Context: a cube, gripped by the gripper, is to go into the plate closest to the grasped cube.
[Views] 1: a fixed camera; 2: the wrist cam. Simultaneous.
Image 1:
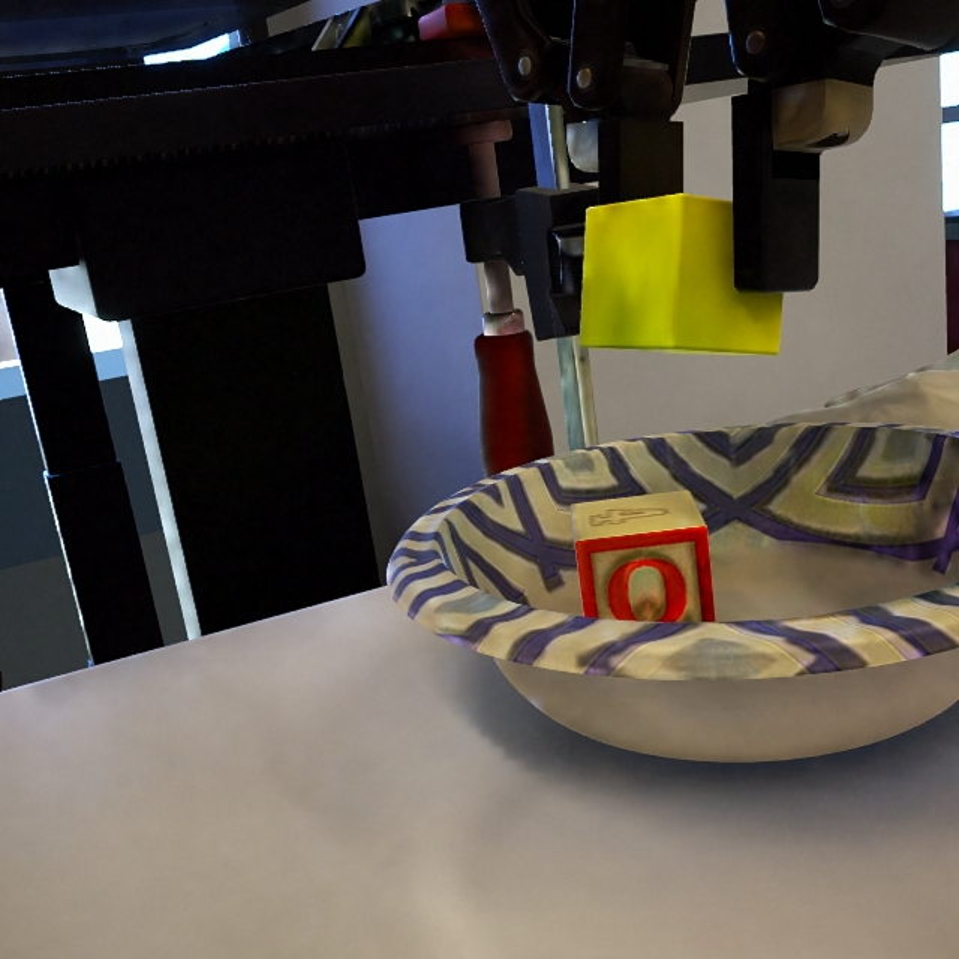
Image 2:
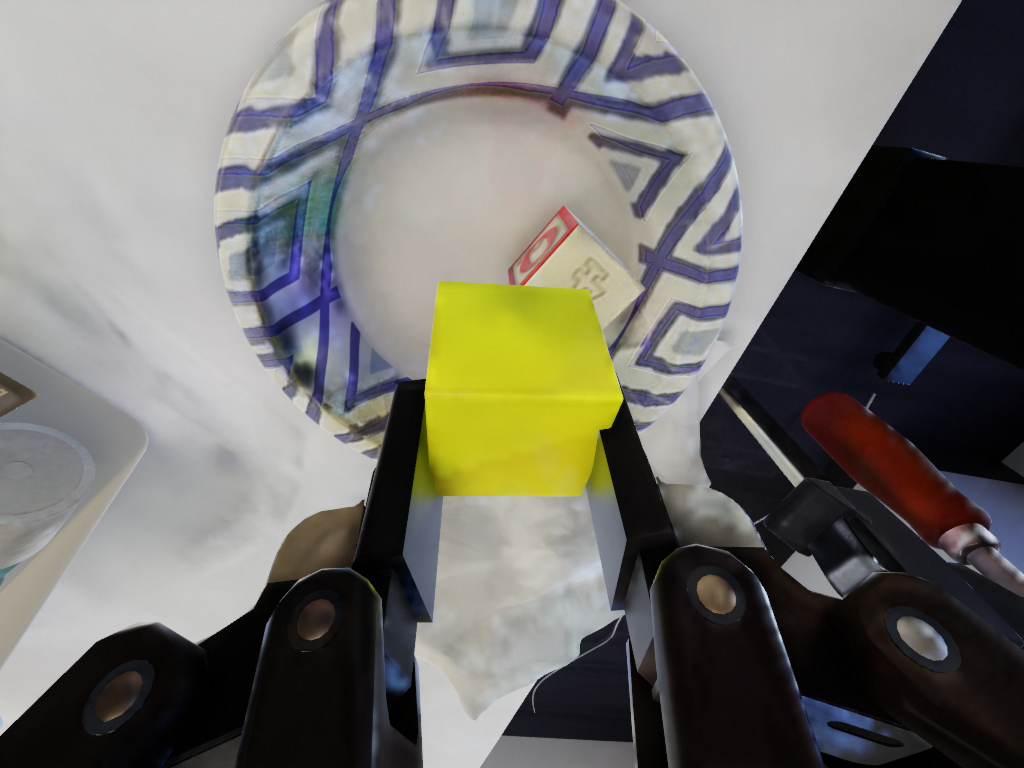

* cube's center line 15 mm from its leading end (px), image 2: (511, 392)
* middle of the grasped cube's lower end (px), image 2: (508, 341)
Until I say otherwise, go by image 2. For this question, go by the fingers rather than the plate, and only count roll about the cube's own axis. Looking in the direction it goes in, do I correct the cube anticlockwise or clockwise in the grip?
anticlockwise
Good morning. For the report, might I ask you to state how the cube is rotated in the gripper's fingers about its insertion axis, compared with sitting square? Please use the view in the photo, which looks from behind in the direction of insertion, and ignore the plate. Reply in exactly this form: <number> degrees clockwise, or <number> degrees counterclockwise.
8 degrees clockwise
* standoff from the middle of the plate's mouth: 36.0 mm
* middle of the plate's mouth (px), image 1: (730, 509)
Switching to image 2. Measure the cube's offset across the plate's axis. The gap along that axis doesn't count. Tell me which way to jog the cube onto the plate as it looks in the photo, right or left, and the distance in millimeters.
Left, 5.3 millimeters
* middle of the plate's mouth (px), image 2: (486, 306)
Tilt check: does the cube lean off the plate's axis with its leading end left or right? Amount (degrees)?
2° left
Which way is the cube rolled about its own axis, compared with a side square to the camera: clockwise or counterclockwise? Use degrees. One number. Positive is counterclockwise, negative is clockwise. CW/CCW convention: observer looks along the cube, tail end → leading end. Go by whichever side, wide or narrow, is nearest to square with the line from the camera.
-9
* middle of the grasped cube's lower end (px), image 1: (677, 351)
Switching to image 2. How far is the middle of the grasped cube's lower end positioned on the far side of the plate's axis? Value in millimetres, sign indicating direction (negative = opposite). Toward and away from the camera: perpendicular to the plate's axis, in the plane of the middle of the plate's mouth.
-6.6
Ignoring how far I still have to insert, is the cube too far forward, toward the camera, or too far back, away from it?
It's too far forward.
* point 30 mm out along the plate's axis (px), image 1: (719, 374)
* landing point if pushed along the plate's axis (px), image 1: (691, 514)
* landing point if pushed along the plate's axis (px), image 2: (504, 285)
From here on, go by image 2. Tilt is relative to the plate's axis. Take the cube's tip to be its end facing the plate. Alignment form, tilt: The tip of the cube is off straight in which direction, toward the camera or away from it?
The tip is off straight by 14° toward the camera.
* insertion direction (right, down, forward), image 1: [0.13, 0.96, 0.26]
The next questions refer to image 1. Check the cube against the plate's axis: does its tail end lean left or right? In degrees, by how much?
8° right
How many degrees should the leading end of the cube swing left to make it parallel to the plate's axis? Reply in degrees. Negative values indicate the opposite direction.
-8
